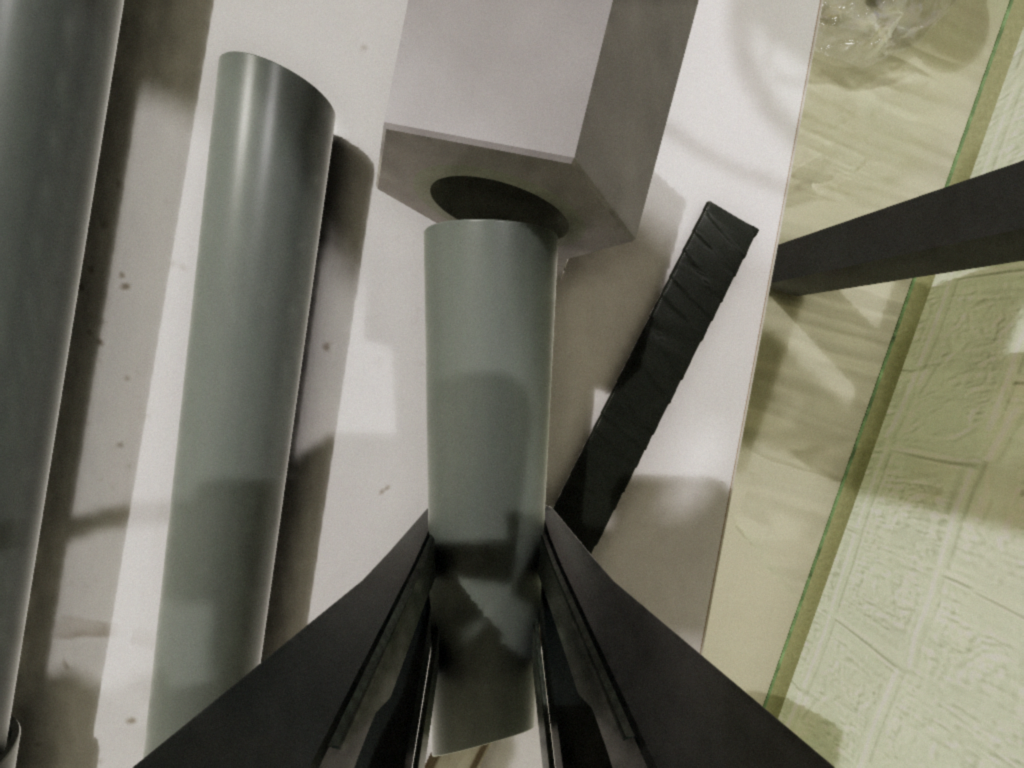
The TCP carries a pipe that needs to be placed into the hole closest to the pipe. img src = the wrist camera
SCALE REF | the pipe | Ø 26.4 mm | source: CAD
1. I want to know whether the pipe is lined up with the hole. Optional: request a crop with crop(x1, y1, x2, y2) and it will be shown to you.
crop(130, 170, 690, 730)
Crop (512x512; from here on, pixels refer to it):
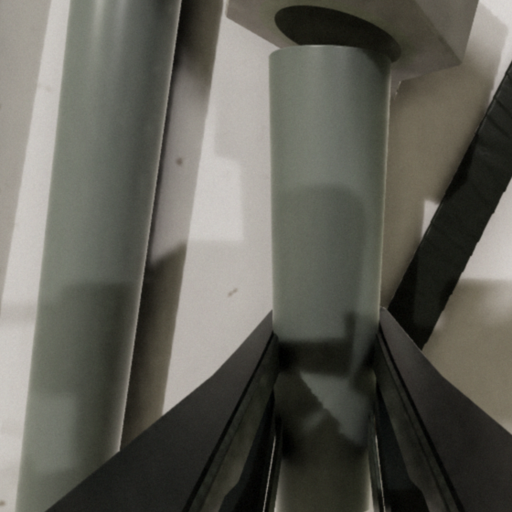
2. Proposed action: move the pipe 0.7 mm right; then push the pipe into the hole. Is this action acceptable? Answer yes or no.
No. Swing the pipe's back end 13 degrees left and 4 degrees toward the camera, pivoting on its leading end. Then make that move, and slide it straight in.
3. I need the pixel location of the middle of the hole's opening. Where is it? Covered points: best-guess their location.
(338, 40)
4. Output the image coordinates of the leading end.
(330, 60)
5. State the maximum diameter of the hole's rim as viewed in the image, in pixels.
132
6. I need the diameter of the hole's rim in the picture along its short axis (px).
48
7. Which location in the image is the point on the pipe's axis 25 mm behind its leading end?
(328, 174)
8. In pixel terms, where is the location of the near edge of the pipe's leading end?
(335, 44)
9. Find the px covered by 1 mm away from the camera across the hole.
1.7
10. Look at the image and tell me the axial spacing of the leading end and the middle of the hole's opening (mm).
4.5
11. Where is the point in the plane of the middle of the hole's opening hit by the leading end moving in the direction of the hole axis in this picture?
(335, 40)
